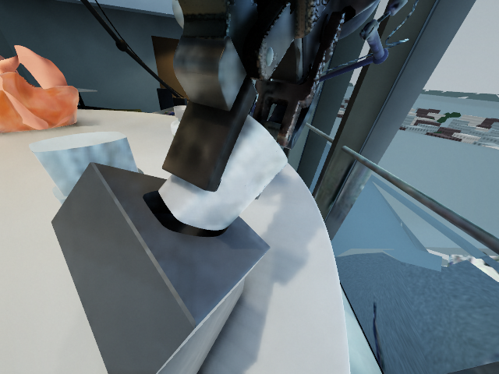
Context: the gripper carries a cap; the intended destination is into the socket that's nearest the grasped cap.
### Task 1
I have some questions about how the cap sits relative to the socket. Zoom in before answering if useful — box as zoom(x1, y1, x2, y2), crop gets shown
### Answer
zoom(120, 130, 300, 310)
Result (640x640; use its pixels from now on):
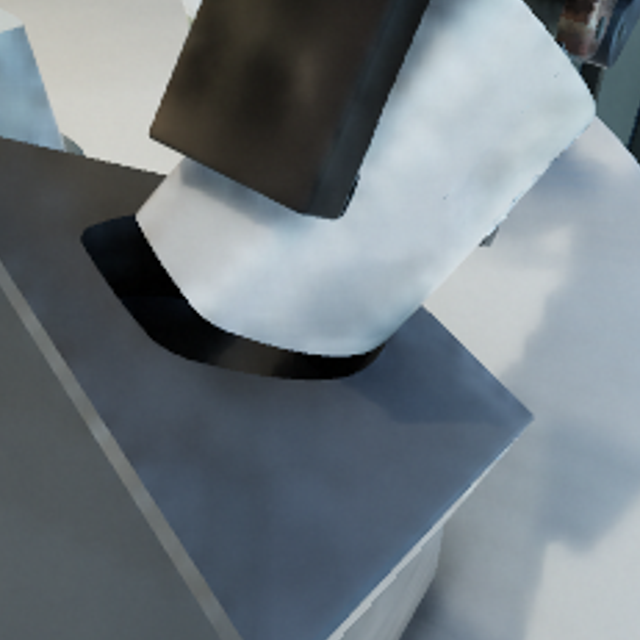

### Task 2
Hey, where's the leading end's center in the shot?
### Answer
(293,274)

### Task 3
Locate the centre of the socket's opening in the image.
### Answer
(270,289)

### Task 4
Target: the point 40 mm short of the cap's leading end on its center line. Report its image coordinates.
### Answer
(485,60)

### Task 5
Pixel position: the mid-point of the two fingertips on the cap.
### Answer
(360,220)

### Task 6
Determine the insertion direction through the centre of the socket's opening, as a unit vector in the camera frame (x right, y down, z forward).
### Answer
[-0.62, 0.78, 0.10]

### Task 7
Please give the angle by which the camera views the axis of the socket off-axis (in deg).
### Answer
66°

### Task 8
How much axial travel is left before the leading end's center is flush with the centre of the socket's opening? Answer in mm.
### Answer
3.0 mm

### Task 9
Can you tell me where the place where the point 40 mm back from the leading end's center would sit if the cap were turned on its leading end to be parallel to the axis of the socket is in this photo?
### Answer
(468,47)

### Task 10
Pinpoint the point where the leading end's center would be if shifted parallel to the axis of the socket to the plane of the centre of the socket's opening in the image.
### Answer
(280,290)

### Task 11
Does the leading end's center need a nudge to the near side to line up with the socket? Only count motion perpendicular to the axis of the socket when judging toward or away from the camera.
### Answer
Yes

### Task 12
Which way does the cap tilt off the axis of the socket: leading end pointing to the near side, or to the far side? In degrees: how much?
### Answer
Far side, 2°

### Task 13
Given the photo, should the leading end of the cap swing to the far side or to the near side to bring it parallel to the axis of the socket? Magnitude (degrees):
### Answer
Near side, 2°
